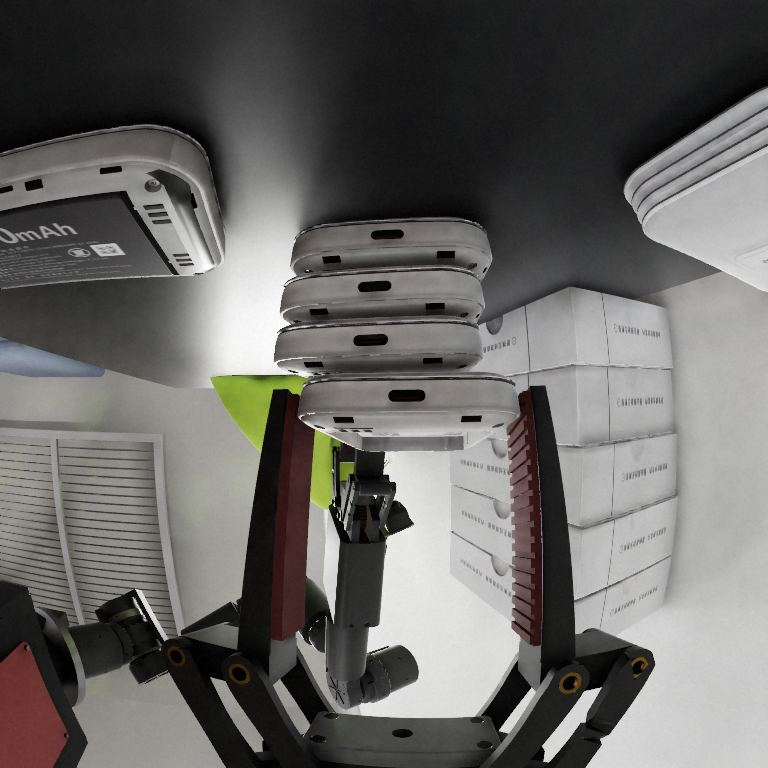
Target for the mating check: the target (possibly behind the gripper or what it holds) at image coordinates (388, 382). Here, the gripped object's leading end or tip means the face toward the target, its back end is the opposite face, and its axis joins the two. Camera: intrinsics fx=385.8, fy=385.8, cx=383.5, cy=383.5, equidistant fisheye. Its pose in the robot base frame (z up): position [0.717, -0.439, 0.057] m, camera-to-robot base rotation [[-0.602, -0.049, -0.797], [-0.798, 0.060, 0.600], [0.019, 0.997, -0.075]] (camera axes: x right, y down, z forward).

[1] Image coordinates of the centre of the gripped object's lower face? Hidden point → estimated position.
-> (411, 405)
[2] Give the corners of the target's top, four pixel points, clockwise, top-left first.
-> (273, 370), (479, 364), (449, 388), (344, 391)
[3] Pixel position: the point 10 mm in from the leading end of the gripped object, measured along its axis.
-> (411, 431)
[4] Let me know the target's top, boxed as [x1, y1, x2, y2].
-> [273, 364, 479, 391]
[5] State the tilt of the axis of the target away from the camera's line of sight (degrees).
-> 85.5°
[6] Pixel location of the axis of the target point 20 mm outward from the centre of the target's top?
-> (389, 432)
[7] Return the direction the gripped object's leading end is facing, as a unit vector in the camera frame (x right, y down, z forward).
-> [0.01, -0.97, 0.24]
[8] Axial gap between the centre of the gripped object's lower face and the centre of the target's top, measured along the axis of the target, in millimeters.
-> 9.7 mm
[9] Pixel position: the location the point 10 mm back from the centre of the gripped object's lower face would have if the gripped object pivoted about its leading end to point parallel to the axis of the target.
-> (411, 431)
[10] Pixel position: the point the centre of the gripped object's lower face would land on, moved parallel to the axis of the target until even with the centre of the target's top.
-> (410, 381)
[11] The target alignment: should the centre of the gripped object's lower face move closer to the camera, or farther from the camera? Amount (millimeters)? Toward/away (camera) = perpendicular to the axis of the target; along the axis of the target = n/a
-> Can't tell exactly from this view: probably between 11.0 mm closer and 10.0 mm farther. A closer look or another angle would help.
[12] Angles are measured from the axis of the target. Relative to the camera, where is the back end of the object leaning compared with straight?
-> Toward the camera
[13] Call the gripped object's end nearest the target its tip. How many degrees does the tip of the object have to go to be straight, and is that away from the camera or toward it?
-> 9.6°, toward the camera
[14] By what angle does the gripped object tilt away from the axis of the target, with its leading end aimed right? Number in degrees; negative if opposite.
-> 1.1
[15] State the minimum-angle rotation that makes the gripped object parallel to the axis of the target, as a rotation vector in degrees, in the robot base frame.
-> [-5, -9, 0]
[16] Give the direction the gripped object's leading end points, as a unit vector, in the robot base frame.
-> [-0.15, 0.08, -0.99]
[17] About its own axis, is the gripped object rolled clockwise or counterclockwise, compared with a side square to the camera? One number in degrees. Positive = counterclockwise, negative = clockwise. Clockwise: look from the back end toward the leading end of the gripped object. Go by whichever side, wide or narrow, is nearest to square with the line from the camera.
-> 1.1
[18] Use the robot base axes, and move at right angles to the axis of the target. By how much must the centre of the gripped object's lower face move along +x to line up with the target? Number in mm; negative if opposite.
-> 1.6
